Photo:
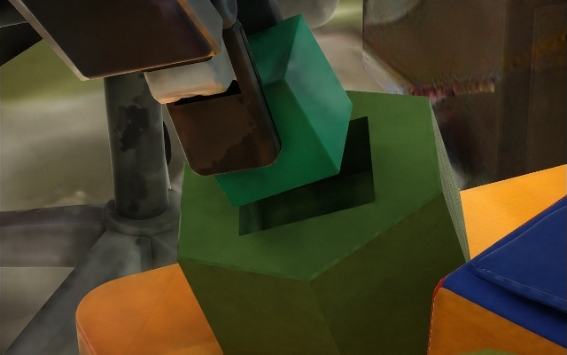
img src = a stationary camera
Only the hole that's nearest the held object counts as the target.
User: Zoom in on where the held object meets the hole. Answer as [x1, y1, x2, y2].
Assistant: [210, 10, 460, 260]
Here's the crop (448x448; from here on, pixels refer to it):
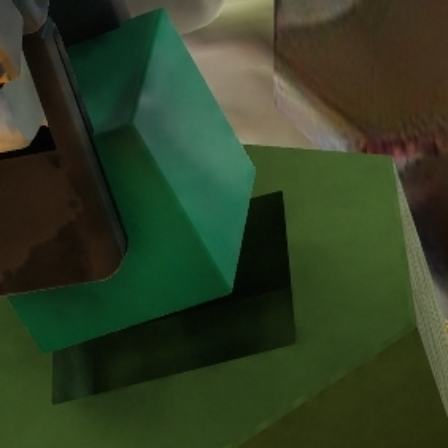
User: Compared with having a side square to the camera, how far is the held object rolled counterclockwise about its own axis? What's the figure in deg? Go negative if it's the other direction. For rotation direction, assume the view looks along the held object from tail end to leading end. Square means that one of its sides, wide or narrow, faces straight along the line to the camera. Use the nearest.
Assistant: -25
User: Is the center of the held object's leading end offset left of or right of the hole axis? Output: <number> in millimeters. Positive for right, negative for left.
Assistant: -0.7
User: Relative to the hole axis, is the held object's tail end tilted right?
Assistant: no
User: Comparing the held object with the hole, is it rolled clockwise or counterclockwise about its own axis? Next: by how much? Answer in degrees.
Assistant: clockwise, 8 deg
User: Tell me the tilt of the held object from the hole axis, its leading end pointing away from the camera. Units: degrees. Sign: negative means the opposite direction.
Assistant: -7
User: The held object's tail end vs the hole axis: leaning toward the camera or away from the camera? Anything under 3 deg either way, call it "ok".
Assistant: away
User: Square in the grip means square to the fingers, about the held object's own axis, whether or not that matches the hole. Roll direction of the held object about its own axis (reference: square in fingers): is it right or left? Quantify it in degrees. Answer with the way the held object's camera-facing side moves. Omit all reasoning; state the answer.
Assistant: left, 1 deg
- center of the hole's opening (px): (170, 294)
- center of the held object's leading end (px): (151, 261)
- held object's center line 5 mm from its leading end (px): (135, 234)
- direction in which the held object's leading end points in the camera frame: [0.46, 0.74, 0.48]
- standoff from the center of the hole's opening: 6.4 mm
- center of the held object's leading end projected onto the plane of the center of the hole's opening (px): (165, 296)
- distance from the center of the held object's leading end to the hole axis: 0.7 mm
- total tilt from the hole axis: 11 deg
